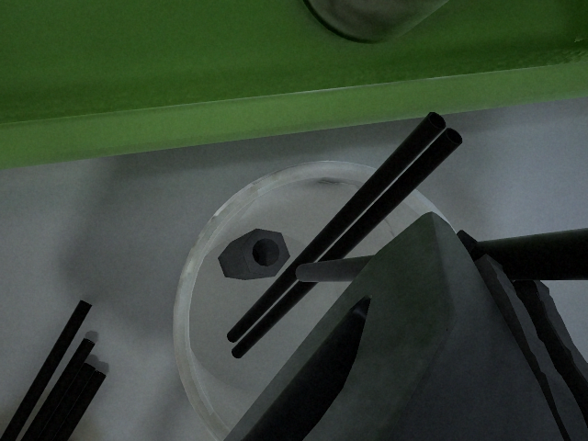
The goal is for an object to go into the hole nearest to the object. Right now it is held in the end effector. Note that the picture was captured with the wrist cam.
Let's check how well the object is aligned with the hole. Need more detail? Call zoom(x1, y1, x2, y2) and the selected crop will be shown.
zoom(230, 200, 370, 340)
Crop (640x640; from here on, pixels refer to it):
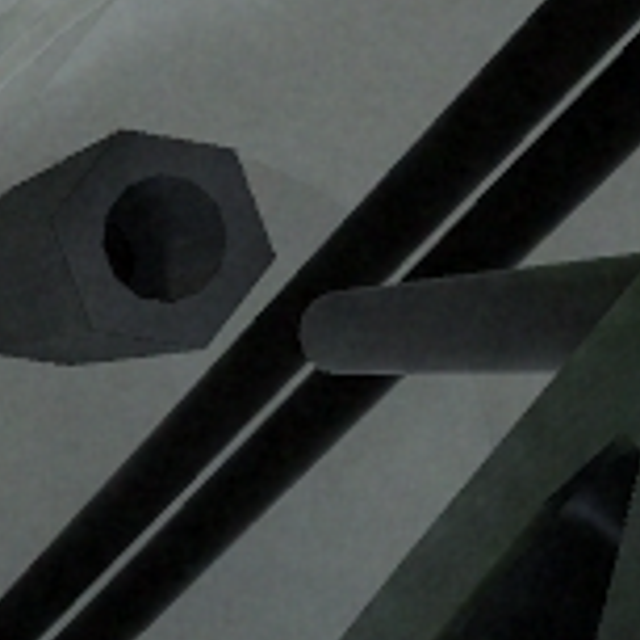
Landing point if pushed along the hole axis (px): (243, 344)
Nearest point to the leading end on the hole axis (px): (249, 211)
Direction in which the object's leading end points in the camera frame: [-0.23, 0.10, 0.97]

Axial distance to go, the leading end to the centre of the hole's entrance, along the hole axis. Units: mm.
Unclear from nearly end-on: roughly 18 to 35 mm. A side view would settle it.

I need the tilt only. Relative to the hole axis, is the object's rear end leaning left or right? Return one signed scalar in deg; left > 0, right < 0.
1

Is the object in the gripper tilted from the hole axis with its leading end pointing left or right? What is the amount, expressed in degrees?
1 degree right
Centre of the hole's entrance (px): (165, 238)
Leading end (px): (338, 333)

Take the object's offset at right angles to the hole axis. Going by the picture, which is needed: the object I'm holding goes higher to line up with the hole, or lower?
higher

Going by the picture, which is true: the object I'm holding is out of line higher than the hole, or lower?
lower
